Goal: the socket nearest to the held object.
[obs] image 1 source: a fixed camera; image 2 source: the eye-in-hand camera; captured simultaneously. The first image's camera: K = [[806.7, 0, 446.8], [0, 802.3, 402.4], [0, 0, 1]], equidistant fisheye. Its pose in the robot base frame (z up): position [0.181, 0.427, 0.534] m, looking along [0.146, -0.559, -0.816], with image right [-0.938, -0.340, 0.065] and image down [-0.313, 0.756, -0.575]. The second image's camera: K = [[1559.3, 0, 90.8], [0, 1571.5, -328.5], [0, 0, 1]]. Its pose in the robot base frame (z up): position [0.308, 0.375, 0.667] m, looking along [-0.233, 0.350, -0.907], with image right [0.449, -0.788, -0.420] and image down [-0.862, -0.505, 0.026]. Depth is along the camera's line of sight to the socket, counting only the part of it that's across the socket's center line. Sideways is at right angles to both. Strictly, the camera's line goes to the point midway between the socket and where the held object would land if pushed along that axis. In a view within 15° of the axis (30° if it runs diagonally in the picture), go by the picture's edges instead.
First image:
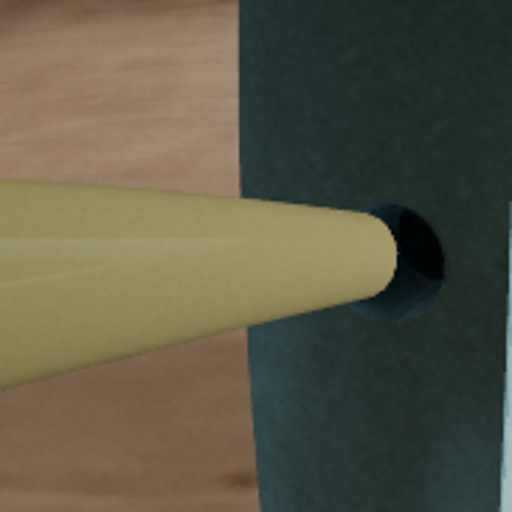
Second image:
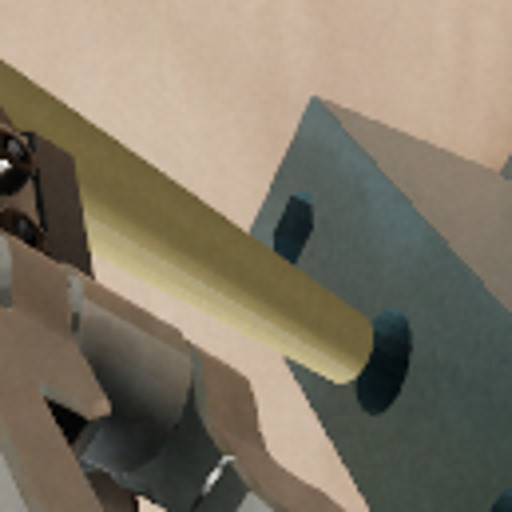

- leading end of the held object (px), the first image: (358, 255)
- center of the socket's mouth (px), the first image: (384, 263)
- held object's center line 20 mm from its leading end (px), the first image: (223, 263)
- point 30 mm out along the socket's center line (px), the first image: (250, 334)
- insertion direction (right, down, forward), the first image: [0.25, -0.33, 0.91]
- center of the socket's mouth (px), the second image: (382, 361)
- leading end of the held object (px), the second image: (348, 348)
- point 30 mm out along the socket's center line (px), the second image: (175, 281)
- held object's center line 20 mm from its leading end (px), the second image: (231, 276)
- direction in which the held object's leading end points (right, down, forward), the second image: [0.76, 0.57, 0.31]
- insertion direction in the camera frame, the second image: [0.89, 0.41, 0.19]
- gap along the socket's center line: 6.1 mm
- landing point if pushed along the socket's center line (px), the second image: (389, 364)
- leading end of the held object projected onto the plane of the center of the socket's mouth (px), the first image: (379, 246)
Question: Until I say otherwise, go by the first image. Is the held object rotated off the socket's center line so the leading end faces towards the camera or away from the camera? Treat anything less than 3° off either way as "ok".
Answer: towards
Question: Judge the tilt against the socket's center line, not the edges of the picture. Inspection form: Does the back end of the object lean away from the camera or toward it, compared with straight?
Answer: The back end leans 7° away from the camera.
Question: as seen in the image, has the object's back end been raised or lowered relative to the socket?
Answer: it's been raised.
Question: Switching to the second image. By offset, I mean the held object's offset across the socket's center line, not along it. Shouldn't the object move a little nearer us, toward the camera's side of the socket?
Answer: No
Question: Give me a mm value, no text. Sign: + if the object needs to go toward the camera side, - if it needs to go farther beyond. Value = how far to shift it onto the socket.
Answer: -1.9
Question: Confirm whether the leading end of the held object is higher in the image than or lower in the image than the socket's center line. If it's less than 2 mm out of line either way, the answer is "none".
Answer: none
